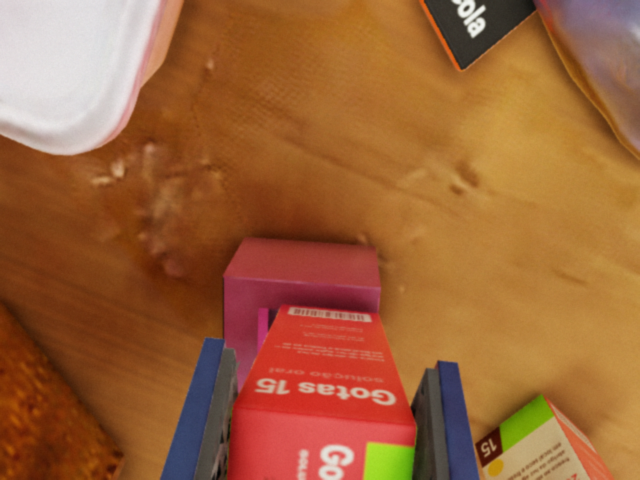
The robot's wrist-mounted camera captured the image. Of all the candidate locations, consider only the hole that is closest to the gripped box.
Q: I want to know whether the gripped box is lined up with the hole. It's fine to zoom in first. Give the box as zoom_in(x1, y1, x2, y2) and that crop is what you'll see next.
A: zoom_in(170, 190, 460, 480)
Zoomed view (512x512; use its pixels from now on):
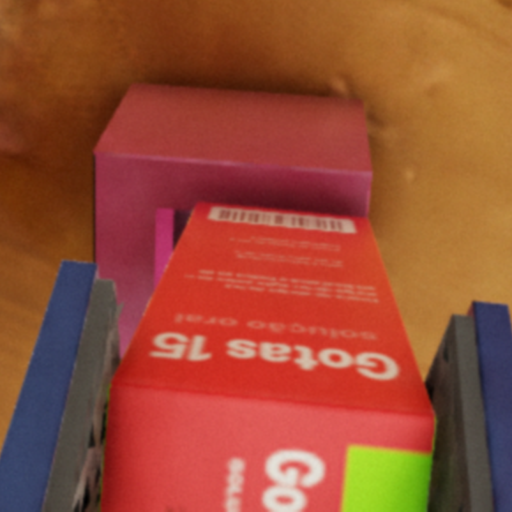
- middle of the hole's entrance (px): (237, 303)
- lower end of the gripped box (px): (273, 308)
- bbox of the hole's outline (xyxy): [152, 207, 328, 393]
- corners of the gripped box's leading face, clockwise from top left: (196, 200), (369, 217), (348, 415), (179, 398)
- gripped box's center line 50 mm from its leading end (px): (265, 423)
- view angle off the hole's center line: 32 degrees
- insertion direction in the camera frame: [0.05, -0.32, 0.94]
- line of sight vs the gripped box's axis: 18 degrees
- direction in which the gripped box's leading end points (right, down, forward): [0.03, -0.09, 1.00]
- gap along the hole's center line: 7 mm
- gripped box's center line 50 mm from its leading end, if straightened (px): (258, 498)
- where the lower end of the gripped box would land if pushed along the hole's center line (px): (275, 288)
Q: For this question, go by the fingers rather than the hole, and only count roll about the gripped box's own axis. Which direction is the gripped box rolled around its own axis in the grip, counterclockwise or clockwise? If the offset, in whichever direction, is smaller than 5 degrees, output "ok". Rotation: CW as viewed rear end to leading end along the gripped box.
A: ok
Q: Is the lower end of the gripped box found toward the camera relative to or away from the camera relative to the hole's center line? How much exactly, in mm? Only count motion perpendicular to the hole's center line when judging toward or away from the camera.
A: toward, 4 mm
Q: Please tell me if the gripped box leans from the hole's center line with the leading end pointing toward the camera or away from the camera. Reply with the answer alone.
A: away
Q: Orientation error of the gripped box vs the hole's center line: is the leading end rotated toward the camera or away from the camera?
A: away
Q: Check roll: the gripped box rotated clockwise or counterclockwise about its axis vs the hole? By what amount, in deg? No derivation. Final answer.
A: clockwise, 1 degree
